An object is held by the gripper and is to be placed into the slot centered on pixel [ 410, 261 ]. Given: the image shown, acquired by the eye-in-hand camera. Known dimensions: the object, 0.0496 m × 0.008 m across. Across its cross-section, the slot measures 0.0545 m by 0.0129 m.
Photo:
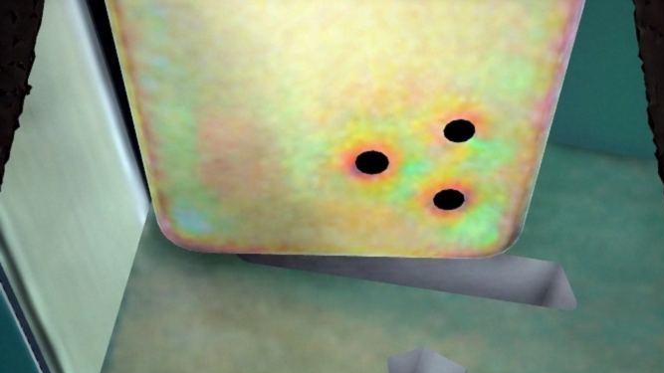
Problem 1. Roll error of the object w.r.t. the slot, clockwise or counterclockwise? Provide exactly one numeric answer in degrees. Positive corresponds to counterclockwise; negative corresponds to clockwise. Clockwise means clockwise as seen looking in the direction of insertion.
-1.3
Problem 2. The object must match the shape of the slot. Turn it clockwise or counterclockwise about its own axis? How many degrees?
Counterclockwise, 1.3°
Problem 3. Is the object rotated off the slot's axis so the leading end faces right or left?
Right
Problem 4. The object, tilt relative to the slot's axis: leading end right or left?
Right
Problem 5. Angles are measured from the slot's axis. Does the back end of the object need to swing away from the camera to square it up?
Yes
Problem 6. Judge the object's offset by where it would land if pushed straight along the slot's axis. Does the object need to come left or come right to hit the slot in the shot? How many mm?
Right, 11 mm
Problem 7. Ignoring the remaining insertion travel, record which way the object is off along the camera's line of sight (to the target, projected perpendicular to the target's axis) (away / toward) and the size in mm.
Toward, 10 mm
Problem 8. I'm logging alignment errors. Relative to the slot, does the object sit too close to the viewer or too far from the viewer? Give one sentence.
It sits too close to the viewer.
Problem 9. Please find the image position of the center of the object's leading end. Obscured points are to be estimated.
(341, 239)
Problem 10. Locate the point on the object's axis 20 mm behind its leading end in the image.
(343, 137)
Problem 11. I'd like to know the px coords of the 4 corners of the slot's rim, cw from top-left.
(240, 211), (560, 263), (581, 312), (233, 260)
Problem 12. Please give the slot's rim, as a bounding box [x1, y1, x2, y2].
[233, 211, 581, 312]
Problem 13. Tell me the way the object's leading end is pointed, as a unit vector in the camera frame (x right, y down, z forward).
[-0.05, 0.66, 0.75]
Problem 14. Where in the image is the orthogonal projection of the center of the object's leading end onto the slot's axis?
(422, 225)
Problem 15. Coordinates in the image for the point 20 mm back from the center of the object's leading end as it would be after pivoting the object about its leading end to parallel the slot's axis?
(374, 115)
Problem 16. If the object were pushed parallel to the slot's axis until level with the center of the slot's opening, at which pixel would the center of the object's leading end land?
(331, 277)
